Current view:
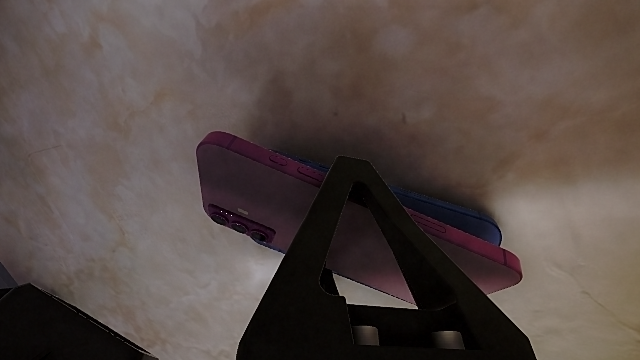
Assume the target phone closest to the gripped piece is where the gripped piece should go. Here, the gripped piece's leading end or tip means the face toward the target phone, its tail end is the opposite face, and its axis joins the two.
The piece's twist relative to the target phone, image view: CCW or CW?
CW
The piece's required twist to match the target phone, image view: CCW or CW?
CCW
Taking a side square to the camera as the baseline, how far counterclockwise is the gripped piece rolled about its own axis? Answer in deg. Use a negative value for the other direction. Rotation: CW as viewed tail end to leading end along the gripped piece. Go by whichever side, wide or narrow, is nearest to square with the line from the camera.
-11.3
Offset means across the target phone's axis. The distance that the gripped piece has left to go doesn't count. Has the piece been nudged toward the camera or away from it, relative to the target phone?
Toward it
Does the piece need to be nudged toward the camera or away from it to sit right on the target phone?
Away from it
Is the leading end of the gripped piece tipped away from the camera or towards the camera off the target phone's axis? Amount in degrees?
towards, 24.0 degrees
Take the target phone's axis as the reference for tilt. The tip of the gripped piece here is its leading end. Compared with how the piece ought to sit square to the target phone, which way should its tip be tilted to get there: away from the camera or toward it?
Away from the camera
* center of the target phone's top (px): (353, 234)
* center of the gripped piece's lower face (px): (343, 229)
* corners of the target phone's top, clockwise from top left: (251, 146), (512, 228), (454, 322), (243, 238)
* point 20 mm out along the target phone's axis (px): (345, 254)
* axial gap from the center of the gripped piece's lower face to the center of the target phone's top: 24.7 mm
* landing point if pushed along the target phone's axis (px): (354, 206)
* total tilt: 25.0 degrees
